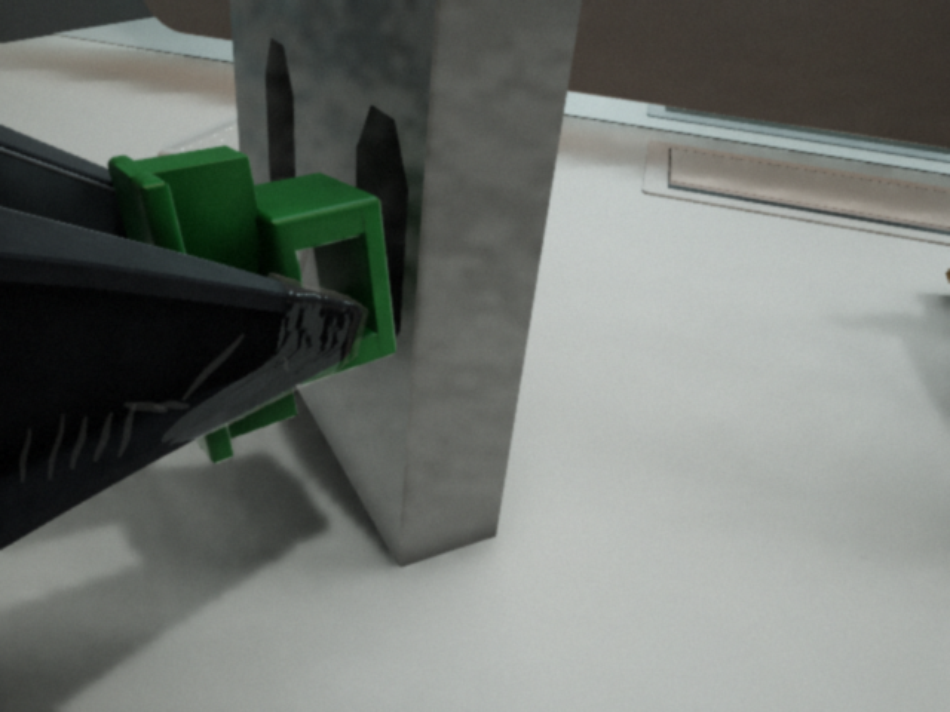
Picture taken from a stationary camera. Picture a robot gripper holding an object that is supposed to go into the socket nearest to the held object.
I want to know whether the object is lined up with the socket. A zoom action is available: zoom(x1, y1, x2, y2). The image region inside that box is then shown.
zoom(110, 0, 670, 560)
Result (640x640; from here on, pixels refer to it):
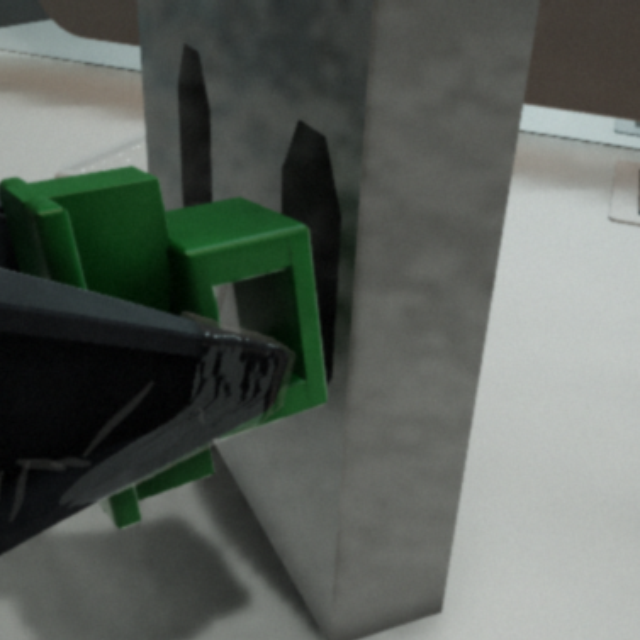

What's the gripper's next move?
Swing the object's tail end 7° toward the top of the picture and 4° to the far side, pivoting on its leading end. Move the object 4 mm toward the top of the picture and 7 mm to the far side. Then slide it straight in.

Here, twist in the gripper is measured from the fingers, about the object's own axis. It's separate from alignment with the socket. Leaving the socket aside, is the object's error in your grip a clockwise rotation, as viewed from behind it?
No

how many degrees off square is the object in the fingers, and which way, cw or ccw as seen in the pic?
8° ccw

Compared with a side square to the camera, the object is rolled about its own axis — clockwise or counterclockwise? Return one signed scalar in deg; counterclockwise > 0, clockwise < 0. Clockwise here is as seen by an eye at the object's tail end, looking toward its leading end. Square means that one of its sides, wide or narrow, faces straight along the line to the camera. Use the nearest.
-22

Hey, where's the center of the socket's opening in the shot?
(306, 271)

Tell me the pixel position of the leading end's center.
(287, 298)

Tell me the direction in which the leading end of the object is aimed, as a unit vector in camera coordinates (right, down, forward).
[0.82, -0.30, 0.49]

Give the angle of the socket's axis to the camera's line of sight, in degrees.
69

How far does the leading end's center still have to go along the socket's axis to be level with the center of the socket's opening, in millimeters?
6 mm

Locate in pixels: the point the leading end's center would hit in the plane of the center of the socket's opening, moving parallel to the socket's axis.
(326, 294)

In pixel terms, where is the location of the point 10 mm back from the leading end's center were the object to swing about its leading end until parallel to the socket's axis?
(223, 306)
